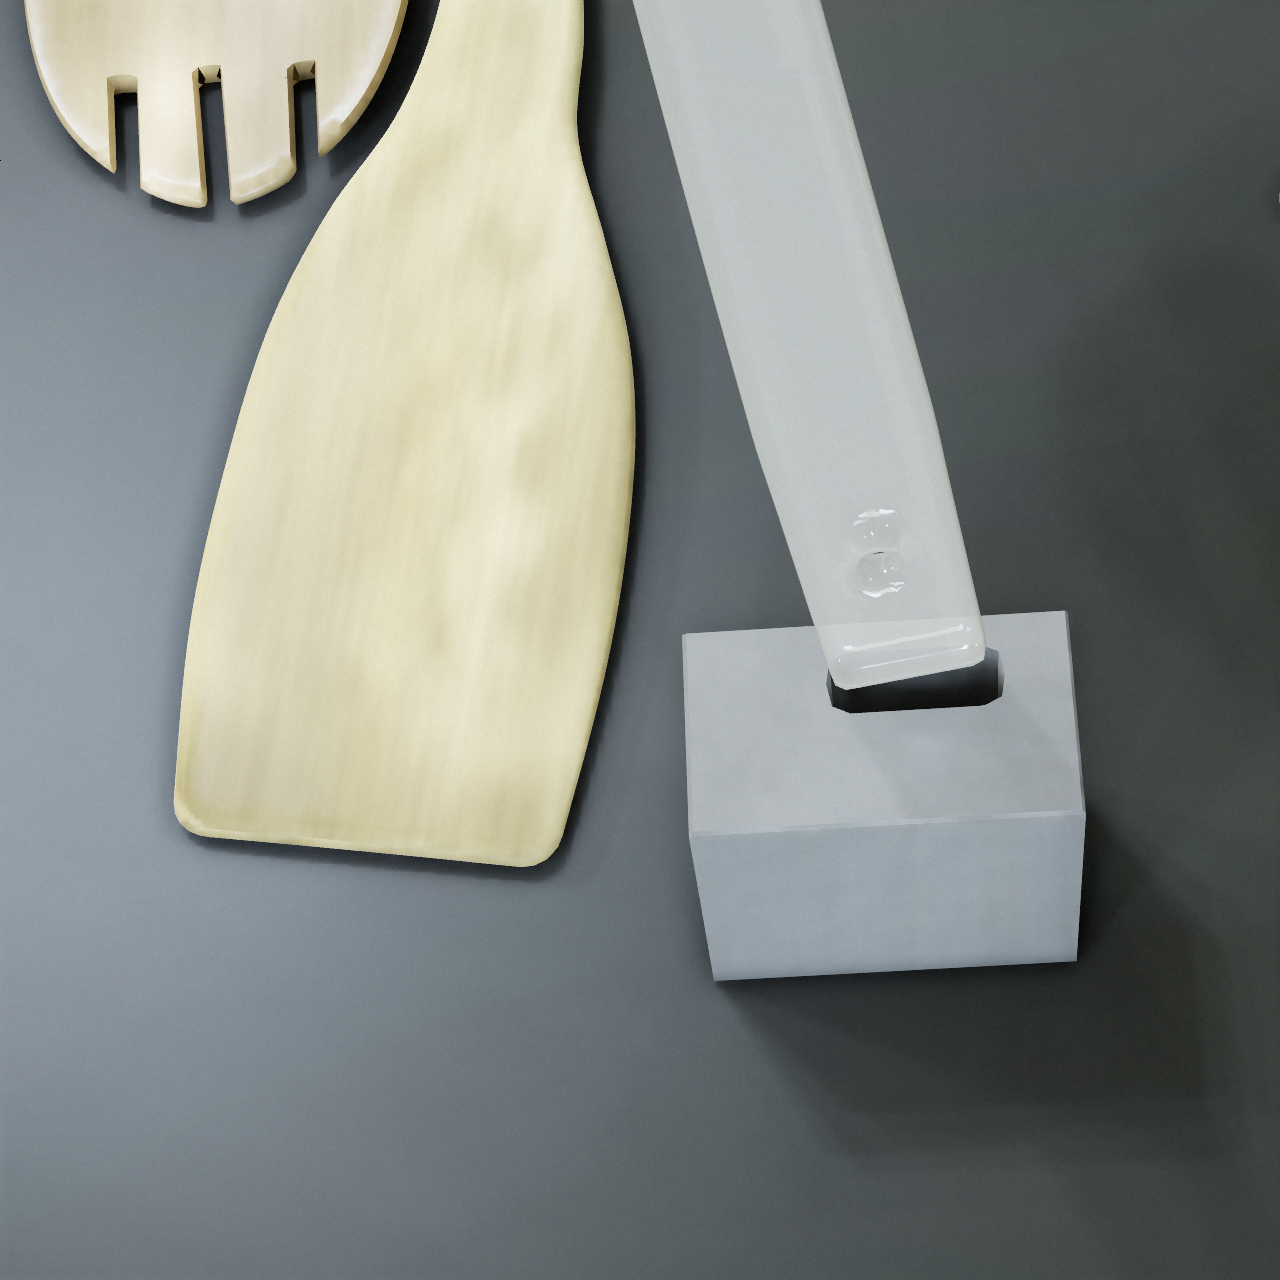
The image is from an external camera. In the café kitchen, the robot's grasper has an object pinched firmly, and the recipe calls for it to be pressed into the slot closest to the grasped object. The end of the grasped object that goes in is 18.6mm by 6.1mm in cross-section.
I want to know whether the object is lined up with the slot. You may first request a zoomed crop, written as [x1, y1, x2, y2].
[720, 230, 1280, 790]
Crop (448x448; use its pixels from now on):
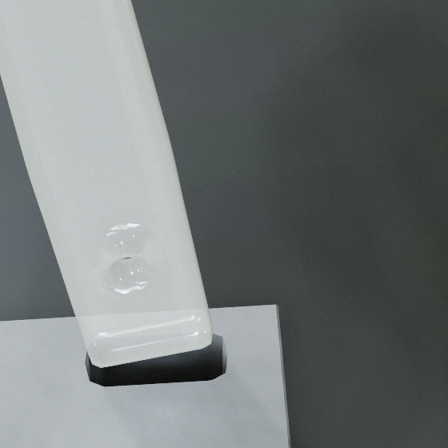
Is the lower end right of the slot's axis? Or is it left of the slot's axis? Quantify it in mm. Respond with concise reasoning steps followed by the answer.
Lower end at (152, 347), slot at (156, 359)
Gap along the axis ≈ 3.5 mm
Pushed straight in, it lands at (152, 358)
Its miss has a component of 3.4 px left
Scale that way ≈ 7.11 px/mm
Offset = 3.4 / 7.11 = 0.5 mm
Answer: left, 0.5 mm
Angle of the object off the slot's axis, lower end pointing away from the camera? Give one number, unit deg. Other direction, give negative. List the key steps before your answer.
Lower end at (152, 347)
50 mm back along its center line: (83, 110)
If it were straight, that would be at (145, 166)
The difference has a component of 64.3 px away from the camera
At about 6.82 px/mm, that's 64.3 / 6.82 = 9.4 mm
Its back end leans asin(9.4 / 50) = 11° that way, so its lower end points towards the camera
Answer: -11
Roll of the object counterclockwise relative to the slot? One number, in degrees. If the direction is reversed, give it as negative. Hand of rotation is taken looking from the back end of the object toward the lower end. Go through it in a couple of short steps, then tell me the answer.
Across its lower end, its midline runs from (90, 359) to (214, 335)
Matched to the slot, that would run from (90, 356) to (214, 338)
So it's rolled about 4° counterclockwise
Answer: 4
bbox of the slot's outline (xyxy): [84, 332, 227, 386]
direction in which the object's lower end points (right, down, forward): [0.23, 0.61, 0.76]
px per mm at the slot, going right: 7.1
